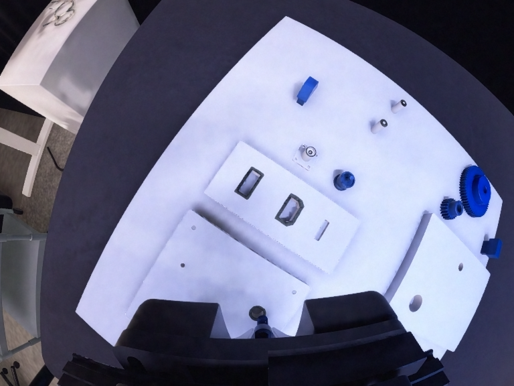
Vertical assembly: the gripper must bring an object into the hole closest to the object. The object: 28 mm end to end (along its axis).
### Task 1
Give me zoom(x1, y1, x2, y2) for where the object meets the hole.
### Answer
zoom(210, 270, 310, 370)
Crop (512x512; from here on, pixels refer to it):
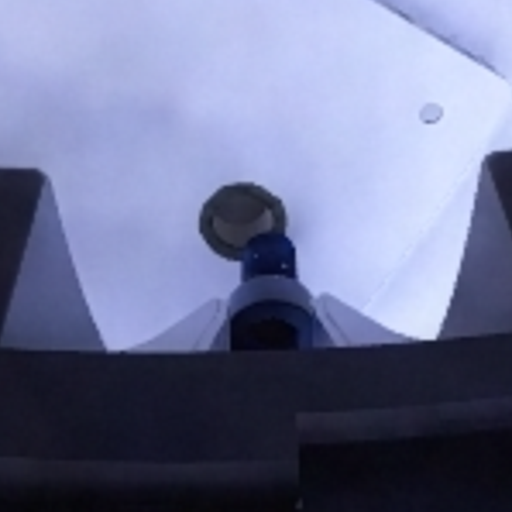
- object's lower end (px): (268, 253)
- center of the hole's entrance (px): (243, 223)
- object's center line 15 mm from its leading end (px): (270, 297)
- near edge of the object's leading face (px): (264, 230)
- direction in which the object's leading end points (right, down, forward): [0.01, 0.11, 0.99]
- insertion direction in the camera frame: [-0.05, 0.13, 0.99]
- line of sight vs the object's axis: 25°
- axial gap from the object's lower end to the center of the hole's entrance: 0.7 mm
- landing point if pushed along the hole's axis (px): (268, 251)
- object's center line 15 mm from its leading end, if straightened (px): (276, 295)

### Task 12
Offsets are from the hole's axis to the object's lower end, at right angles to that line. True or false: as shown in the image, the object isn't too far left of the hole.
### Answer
True

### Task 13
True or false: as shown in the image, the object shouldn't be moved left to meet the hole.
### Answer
False

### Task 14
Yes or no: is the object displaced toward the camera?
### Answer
No

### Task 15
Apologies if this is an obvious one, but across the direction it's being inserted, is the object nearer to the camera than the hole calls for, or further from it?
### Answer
further

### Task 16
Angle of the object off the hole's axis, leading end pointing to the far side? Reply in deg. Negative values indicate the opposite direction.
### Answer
-1

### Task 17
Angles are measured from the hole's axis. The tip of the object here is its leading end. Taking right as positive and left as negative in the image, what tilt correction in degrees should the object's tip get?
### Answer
-4°

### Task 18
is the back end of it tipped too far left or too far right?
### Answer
left
